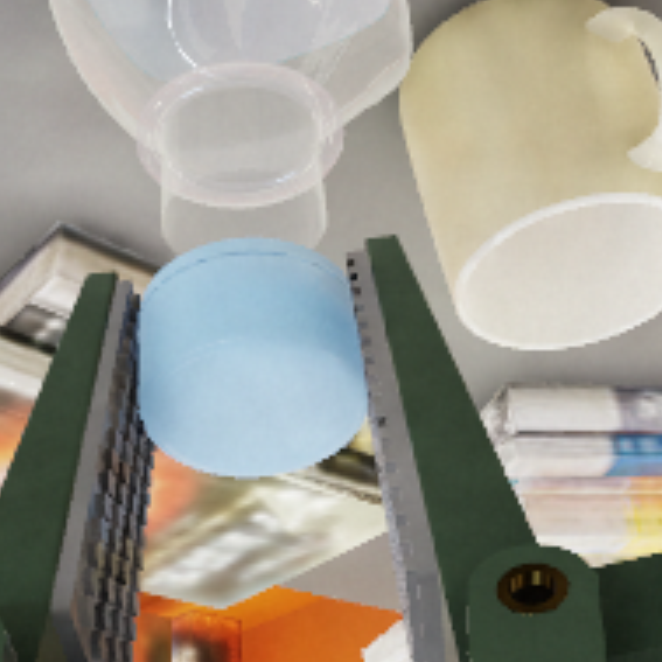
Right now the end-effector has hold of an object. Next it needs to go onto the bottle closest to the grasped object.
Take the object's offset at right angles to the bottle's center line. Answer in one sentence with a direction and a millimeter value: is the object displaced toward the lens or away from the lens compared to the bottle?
It is displaced 4 mm away from the lens.
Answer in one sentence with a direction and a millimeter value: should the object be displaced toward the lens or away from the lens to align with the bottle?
It should be displaced 4 mm toward the lens.
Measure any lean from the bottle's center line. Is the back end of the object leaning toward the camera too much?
Yes
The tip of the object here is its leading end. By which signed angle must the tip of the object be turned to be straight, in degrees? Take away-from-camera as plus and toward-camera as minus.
-9°
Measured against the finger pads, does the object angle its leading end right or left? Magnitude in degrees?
0°
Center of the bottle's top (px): (240,142)
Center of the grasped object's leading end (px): (248,315)
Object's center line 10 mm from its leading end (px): (251,366)
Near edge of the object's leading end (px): (244,235)
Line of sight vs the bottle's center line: 47°
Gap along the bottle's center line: 31 mm
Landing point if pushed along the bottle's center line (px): (240,157)
